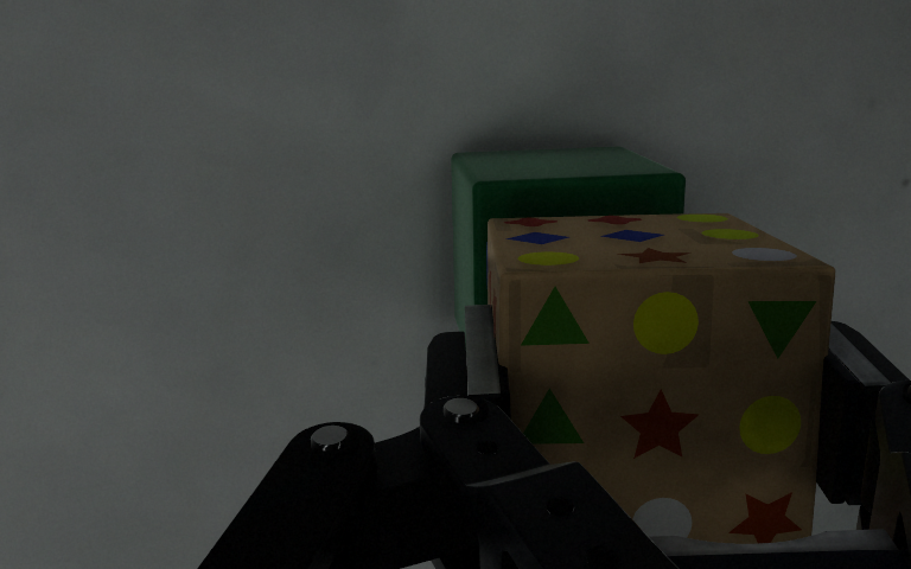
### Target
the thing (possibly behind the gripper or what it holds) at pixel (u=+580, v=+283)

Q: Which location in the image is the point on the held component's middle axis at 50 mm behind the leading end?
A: [656, 418]

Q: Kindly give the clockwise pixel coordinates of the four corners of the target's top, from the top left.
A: [473, 183], [688, 174], [676, 374], [476, 388]

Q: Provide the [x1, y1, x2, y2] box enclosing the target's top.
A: [473, 174, 688, 388]

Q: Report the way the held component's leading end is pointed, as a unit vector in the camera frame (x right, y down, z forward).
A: [0.00, -0.24, 0.97]

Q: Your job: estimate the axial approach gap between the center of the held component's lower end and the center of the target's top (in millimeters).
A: 9.4 mm

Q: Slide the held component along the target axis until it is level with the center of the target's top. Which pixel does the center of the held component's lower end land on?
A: [593, 317]

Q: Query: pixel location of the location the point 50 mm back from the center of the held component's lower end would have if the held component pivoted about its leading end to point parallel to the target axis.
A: [686, 431]

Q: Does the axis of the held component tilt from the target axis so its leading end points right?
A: Yes

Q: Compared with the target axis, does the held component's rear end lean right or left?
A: Left

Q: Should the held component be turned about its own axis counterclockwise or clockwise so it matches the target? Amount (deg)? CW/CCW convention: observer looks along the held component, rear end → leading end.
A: Counterclockwise, 1 degree

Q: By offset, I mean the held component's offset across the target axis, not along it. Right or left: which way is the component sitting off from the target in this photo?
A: right

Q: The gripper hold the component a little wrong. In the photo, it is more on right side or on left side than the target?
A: Right side

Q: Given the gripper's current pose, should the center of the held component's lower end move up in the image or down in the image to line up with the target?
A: Up

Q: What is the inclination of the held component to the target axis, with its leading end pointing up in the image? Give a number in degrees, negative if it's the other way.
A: -3
